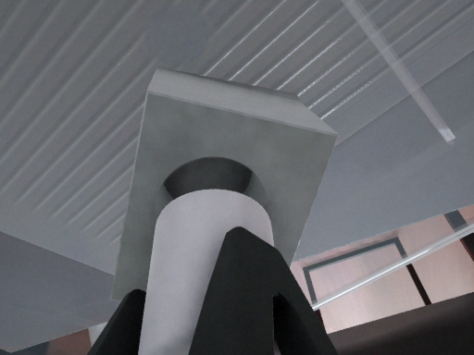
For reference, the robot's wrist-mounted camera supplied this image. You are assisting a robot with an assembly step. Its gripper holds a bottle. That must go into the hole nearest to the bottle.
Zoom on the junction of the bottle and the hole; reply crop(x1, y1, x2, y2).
crop(110, 110, 350, 350)
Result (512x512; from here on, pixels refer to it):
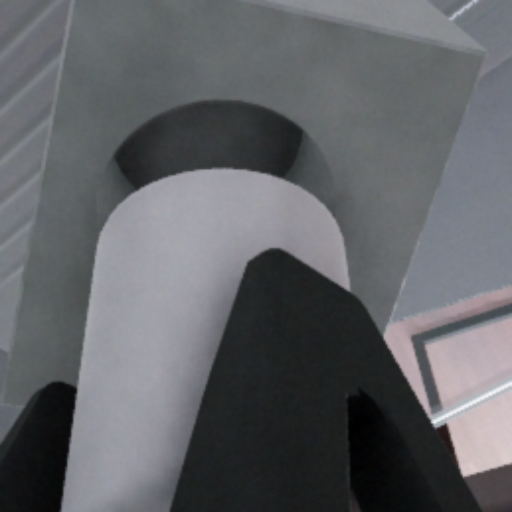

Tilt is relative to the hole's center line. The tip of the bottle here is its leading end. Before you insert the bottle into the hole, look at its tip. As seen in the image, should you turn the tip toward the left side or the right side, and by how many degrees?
The left side, 6 degrees

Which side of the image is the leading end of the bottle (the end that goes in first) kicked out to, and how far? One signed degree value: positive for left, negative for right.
-6°

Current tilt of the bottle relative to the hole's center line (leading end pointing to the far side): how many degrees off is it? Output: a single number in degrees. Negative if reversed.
-19

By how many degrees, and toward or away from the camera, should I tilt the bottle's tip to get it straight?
19 degrees, away from the camera.
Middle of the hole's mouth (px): (218, 212)
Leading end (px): (221, 247)
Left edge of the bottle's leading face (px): (101, 255)
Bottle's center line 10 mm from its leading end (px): (221, 313)
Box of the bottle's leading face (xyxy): [100, 161, 341, 318]
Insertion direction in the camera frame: [-0.12, -0.39, 0.91]
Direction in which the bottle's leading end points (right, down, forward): [-0.04, -0.68, 0.73]
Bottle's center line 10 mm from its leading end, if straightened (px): (227, 291)
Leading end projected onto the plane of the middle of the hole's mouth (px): (216, 211)
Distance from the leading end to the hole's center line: 0.3 mm
